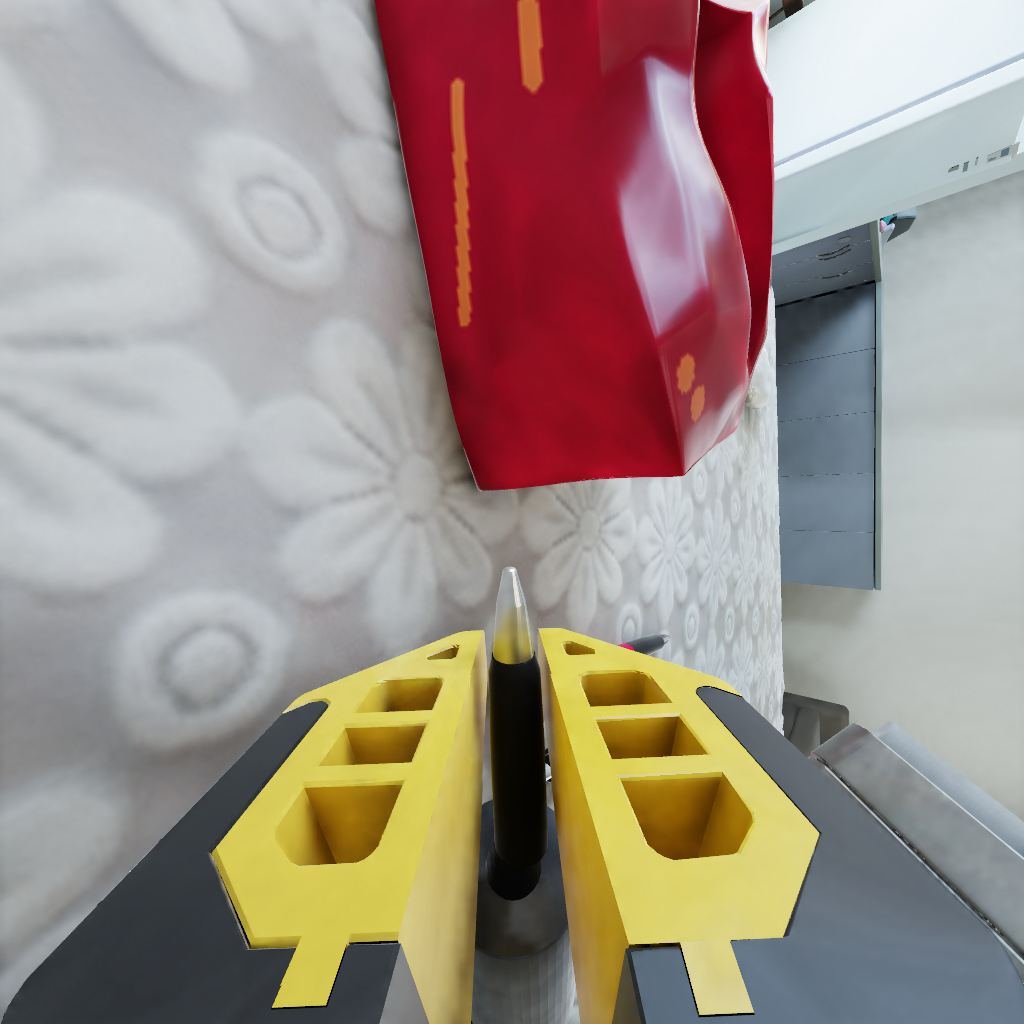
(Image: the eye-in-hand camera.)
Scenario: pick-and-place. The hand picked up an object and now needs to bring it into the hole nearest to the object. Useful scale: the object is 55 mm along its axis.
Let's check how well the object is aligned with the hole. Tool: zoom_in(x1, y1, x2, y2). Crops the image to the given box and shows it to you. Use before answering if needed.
zoom_in(380, 620, 670, 910)
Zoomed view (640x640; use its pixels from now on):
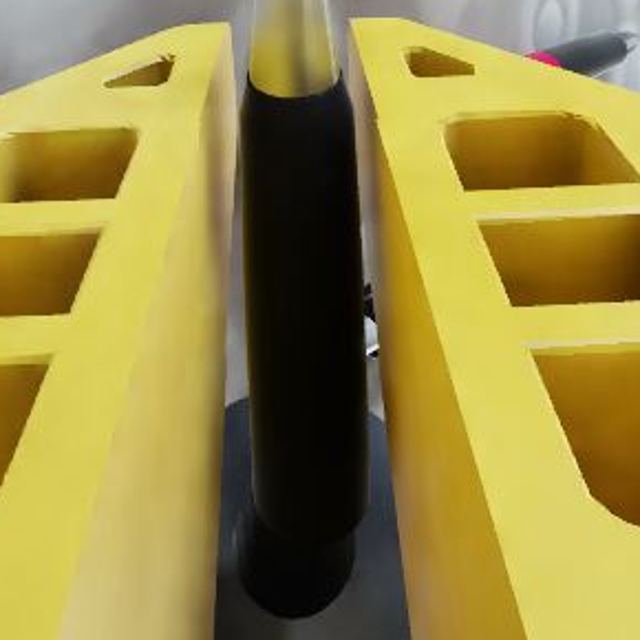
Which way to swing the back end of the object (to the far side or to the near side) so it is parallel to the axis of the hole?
Near side
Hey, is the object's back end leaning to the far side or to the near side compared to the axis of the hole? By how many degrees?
Far side, 16.3°
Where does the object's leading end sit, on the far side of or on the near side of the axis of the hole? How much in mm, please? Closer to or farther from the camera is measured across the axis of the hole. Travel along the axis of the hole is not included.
Near side, 0.3 mm
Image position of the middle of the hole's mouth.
(292, 541)
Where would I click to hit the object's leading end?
(310, 488)
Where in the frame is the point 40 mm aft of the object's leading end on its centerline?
(293, 69)
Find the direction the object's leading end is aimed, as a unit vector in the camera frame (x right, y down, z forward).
[0.04, 0.98, 0.19]
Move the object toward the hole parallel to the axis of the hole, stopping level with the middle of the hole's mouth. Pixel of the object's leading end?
(313, 543)
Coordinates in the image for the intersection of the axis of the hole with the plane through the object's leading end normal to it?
(288, 486)
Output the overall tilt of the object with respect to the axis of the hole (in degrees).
16.3°
